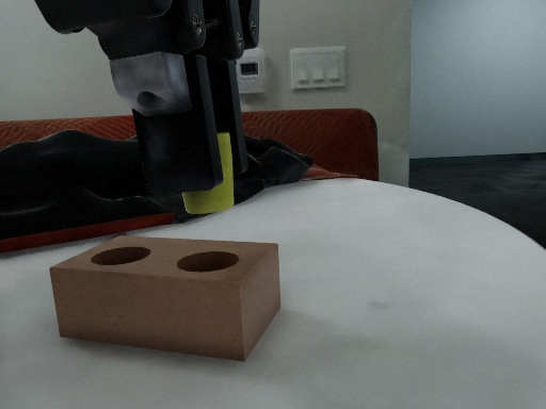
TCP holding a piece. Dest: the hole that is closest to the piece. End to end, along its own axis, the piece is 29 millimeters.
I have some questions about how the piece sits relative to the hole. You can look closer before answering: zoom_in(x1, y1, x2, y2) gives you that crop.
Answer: zoom_in(130, 180, 260, 310)
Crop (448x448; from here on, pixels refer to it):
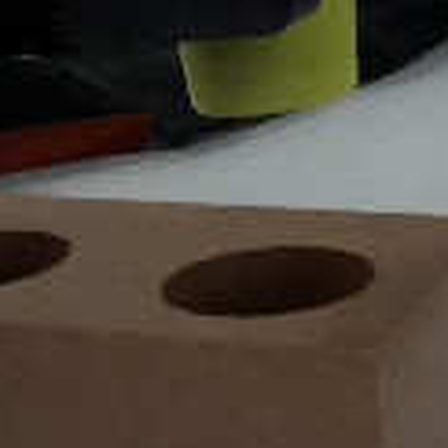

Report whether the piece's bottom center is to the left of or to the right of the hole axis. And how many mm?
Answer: Right, 2 mm

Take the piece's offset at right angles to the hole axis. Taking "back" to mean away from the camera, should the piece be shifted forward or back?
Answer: forward

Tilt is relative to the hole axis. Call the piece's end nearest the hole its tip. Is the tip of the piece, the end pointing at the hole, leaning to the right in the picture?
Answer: Yes

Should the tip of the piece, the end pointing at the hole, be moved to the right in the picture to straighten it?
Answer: No
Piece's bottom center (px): (275, 98)
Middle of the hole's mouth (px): (269, 279)
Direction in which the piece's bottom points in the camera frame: [0.10, 0.97, 0.21]
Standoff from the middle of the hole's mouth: 16 mm
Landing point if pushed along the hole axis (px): (288, 262)
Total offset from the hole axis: 5 mm
